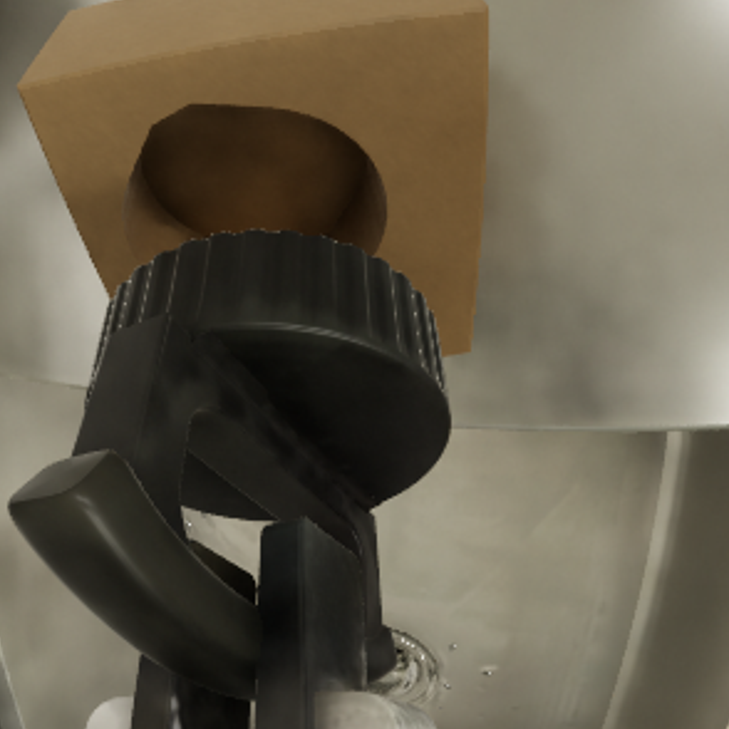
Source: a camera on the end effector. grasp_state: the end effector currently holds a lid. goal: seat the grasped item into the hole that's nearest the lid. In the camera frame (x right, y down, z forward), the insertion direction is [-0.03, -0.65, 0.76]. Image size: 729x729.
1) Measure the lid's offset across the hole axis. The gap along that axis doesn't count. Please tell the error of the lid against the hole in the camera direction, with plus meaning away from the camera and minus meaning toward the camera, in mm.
-5.5 mm
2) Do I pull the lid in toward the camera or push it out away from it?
Push it out away from the camera, 5.5 mm.
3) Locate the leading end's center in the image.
[269, 358]
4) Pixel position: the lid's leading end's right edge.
[436, 359]
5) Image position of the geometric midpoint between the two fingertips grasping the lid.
[262, 554]
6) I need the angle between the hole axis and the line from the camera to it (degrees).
39 degrees
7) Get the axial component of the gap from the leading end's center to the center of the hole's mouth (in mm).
50.3 mm
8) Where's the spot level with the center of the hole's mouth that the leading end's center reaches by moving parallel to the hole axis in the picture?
[264, 208]
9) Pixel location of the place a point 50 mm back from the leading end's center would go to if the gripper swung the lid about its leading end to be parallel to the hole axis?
[279, 595]
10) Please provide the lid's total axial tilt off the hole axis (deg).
4 degrees
